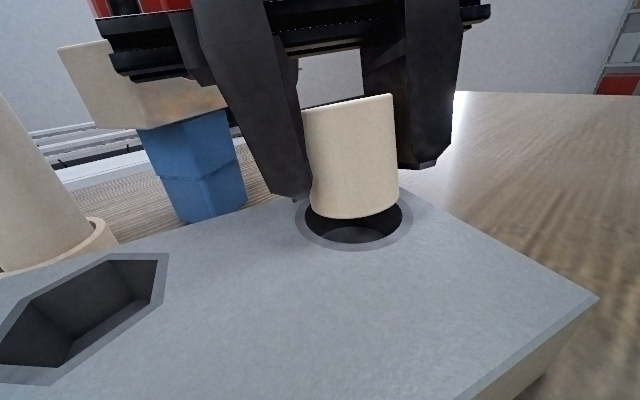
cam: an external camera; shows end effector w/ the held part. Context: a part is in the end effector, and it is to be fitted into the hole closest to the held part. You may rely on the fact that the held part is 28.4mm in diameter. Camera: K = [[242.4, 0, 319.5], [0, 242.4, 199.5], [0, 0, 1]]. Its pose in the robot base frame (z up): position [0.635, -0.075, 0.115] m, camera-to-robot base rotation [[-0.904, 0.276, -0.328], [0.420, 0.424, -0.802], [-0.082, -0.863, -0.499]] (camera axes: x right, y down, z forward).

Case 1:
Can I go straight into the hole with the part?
No. Swing the part's rear end 7° right and 8° closer to the camera, pivoting on its leading end. Then slide it straight in.
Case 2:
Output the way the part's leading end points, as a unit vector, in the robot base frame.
[-0.03, 0.18, -0.98]
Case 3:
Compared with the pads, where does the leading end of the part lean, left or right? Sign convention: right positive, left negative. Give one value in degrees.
0
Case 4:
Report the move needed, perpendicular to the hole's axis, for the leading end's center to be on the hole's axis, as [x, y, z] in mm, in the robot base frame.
[0.8, 0.0, 0.0]
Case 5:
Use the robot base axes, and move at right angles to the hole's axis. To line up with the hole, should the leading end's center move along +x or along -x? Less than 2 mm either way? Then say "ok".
ok
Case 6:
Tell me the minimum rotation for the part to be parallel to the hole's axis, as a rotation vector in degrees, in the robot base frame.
[-10, -2, 0]
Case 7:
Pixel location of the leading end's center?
x=354, y=199
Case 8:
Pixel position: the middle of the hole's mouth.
x=352, y=212
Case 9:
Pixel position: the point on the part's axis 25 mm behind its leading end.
x=342, y=121
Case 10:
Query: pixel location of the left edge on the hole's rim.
x=305, y=212
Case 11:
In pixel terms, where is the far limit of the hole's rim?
x=351, y=189
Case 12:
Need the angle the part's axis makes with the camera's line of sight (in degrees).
68°
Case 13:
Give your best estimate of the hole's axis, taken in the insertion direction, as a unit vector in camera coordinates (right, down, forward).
[0.08, 0.86, 0.50]
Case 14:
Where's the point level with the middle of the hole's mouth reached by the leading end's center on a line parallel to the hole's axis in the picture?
x=354, y=211
